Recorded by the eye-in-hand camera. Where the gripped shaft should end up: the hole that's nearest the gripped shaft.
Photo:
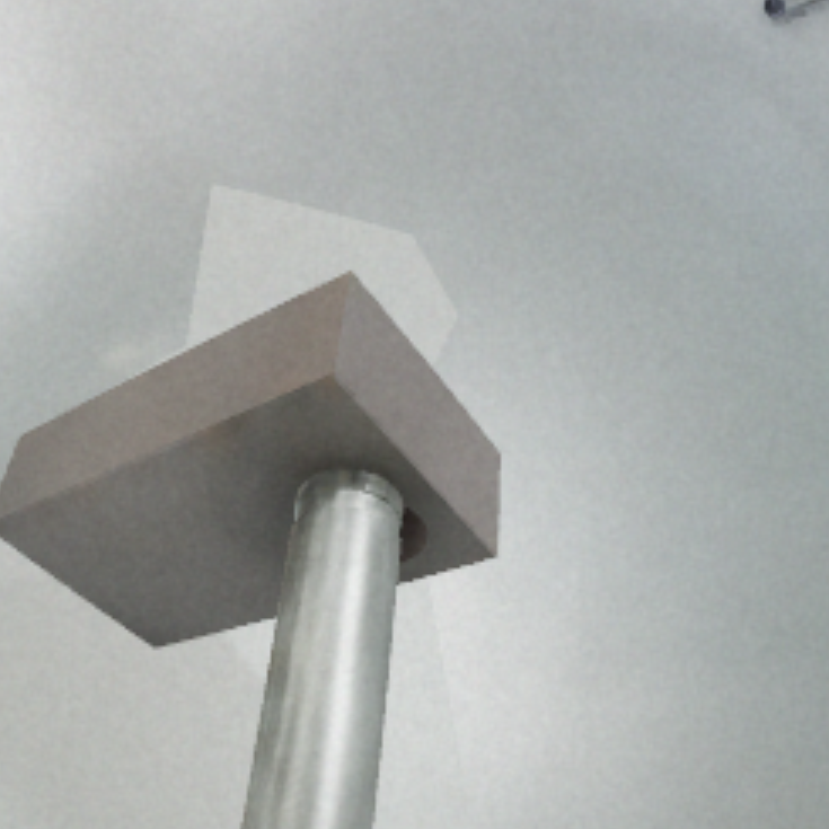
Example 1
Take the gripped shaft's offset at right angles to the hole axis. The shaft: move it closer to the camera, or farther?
Farther
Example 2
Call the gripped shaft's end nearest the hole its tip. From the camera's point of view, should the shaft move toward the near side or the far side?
Toward the far side.
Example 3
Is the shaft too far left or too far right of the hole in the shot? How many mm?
Left, 4.5 mm
